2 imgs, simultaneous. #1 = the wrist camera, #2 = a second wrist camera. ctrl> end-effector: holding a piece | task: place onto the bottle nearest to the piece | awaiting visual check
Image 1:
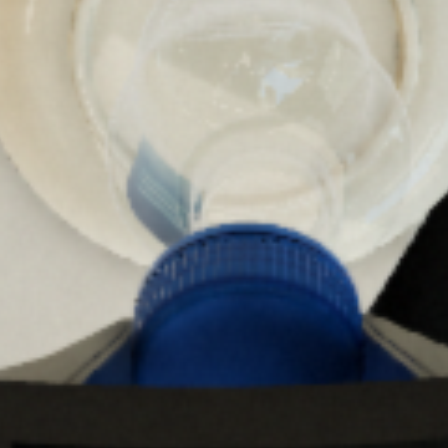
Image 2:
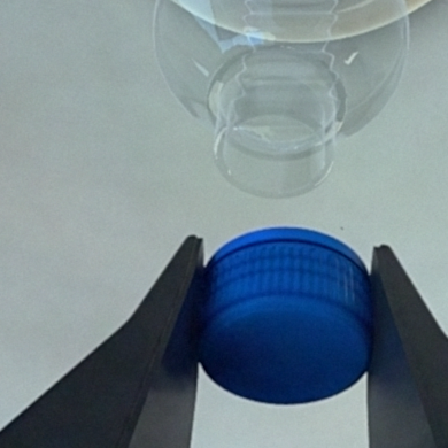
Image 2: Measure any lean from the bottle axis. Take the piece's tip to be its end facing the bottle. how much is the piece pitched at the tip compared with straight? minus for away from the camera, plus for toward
-6°
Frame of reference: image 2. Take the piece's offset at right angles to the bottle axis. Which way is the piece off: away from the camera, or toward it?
away
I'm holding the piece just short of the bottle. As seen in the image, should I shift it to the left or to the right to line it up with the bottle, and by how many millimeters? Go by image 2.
To the left, 3.9 mm
